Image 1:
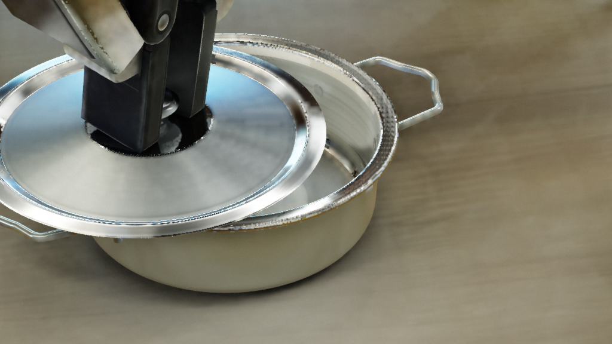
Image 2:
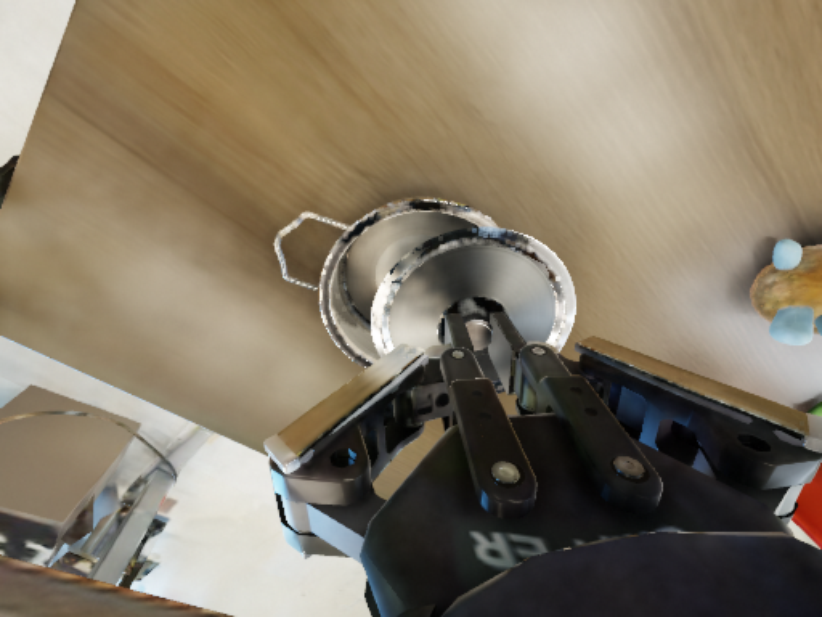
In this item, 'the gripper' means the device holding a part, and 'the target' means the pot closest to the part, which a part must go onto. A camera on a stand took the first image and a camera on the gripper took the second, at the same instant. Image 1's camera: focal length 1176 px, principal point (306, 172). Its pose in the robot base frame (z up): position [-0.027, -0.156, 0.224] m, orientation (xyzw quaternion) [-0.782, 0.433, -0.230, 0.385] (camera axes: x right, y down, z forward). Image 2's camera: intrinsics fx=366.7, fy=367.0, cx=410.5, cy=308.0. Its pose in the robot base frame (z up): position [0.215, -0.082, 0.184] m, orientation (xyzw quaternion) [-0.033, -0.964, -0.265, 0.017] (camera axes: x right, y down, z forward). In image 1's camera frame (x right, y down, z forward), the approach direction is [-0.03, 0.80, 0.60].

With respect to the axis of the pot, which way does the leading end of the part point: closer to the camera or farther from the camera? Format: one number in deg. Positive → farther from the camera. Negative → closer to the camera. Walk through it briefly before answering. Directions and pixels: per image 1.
If it were straight, the part would be seen about 55° from end-on
It's seen about 56° from end-on
Its tail end leans 56 - 55 = 1° farther from the camera, so its leading end points closer to the camera
Answer: -1
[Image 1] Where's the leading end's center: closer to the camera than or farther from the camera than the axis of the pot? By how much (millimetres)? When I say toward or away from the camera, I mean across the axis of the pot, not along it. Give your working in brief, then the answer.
Image 1: leading end at (149, 133), pot at (227, 118)
Image 2: leading end at (471, 323), pot at (423, 303)
Let g be the gap along the axis, d the offset away from image 1's camera, and s the offset to the right in image 1
s ≈ -22.2 mm
In image 1 it looks -3.8 mm out along the axis: 0.83 g + 0.56 d + 0.02 s = -3.8
In image 2 it looks 22.0 mm across the axis (right is positive): -0.85 d - 0.52 s = 22.0
Solving: g = 4.3 mm, d = -12.3 mm
Answer: 12.3 mm closer
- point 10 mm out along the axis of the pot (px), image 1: (227, 89)
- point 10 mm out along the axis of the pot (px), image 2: (425, 314)
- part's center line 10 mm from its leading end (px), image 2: (475, 335)
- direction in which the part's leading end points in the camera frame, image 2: [-0.03, -0.52, 0.85]
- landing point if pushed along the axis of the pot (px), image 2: (470, 318)
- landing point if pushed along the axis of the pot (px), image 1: (150, 145)
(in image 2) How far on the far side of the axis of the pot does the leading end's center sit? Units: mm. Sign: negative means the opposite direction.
15.0
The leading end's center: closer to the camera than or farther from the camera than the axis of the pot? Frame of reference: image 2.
farther
